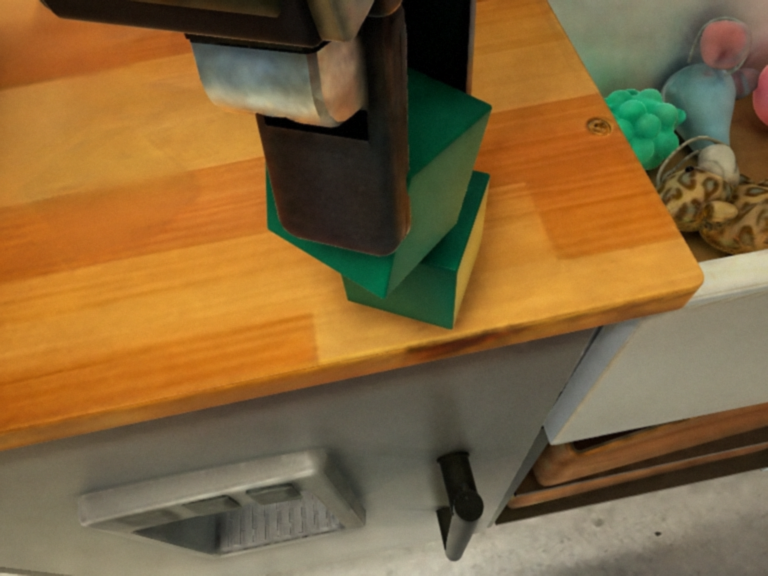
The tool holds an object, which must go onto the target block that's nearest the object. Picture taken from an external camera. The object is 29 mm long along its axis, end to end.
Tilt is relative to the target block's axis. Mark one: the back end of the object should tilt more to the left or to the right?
left
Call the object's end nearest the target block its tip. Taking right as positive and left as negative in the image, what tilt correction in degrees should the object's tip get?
12°
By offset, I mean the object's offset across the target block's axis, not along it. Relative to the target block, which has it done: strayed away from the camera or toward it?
toward
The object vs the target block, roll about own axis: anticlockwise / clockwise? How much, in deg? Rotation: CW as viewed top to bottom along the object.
clockwise, 15°
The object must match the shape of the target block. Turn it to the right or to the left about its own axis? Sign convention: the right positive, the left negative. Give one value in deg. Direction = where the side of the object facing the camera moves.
15
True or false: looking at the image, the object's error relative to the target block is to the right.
False
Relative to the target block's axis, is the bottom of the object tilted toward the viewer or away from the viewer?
toward
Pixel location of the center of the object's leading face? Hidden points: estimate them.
[365, 226]
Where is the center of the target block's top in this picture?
[412, 204]
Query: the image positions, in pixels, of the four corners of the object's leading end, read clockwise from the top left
[265, 229], [350, 166], [457, 223], [383, 301]
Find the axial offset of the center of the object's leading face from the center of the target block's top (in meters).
0.0076 m
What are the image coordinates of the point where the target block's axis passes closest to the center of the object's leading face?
[411, 183]
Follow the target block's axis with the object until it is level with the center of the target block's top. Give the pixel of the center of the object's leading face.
[368, 247]
